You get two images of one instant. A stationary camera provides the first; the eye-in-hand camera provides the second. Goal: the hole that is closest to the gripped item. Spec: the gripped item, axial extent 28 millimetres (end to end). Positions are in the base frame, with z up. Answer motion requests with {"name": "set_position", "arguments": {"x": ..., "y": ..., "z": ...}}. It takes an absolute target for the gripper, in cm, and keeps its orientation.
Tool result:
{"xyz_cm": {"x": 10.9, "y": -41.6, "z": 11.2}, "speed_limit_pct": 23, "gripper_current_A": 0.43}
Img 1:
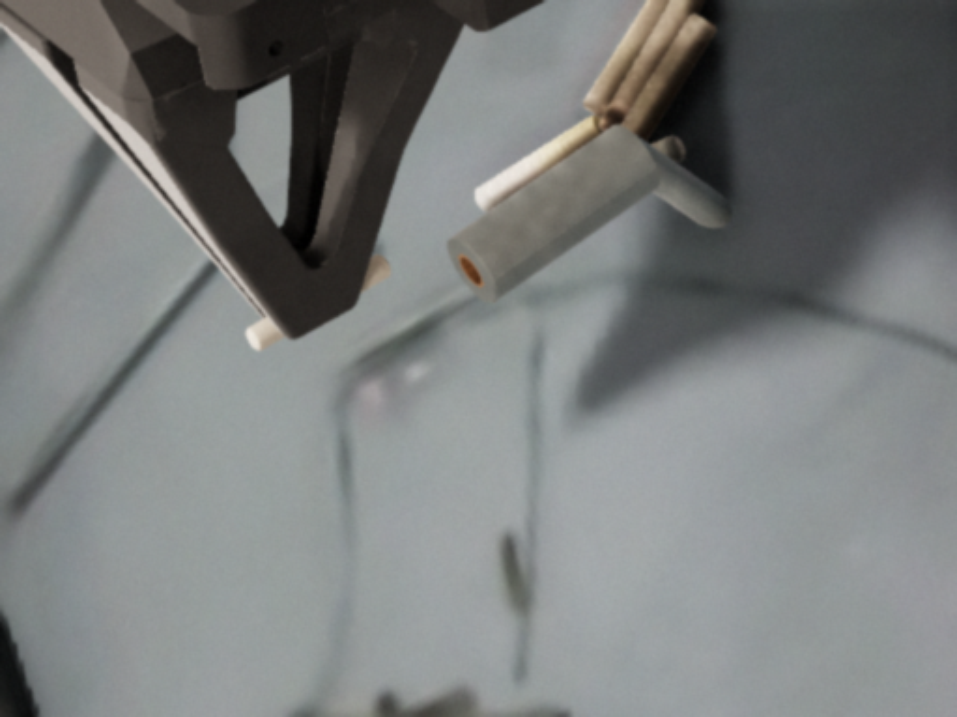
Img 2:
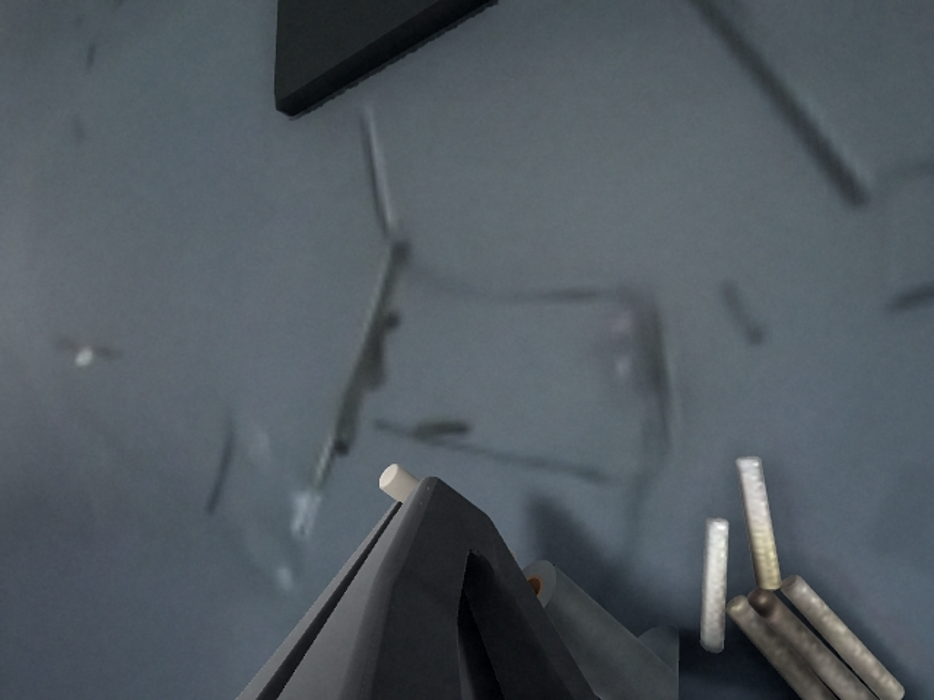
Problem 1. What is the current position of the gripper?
{"x": 10.9, "y": -41.6, "z": 11.2}
